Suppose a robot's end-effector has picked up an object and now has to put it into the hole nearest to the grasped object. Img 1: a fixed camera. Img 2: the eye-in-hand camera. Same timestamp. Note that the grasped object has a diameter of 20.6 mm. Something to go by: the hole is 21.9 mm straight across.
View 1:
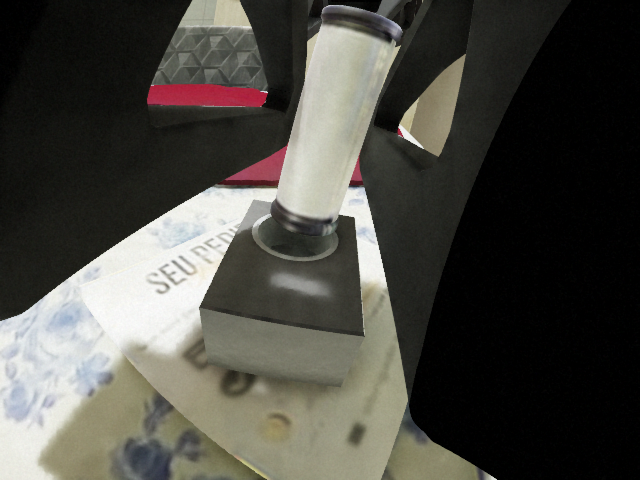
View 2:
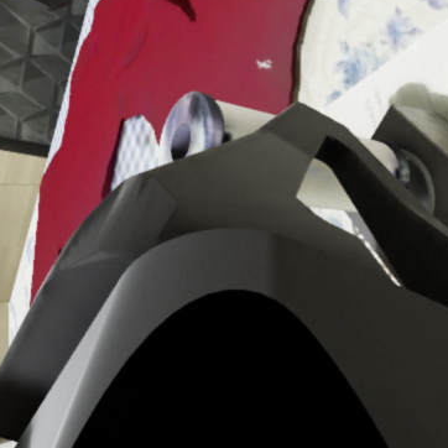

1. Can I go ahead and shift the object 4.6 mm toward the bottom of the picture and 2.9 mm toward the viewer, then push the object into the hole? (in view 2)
No. Swing the object's rear end 6° toward the bottom of the picture, pivoting on its leading end. Then make that move, and slide it straight in.
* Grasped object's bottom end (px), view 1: (303, 218)
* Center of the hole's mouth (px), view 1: (295, 233)
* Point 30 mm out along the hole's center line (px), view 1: (312, 132)
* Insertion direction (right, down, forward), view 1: [-0.18, 0.82, 0.55]
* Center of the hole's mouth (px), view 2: (394, 195)
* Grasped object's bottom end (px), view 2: (379, 178)
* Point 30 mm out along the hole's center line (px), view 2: (309, 196)
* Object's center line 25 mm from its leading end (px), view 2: (311, 166)
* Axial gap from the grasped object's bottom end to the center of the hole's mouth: 2.4 mm
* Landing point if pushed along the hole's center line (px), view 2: (385, 178)
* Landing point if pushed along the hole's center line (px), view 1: (302, 225)
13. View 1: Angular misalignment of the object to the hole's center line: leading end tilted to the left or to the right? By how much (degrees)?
5° left
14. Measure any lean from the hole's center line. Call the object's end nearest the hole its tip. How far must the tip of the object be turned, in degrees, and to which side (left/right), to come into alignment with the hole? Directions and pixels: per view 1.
5 degrees, right
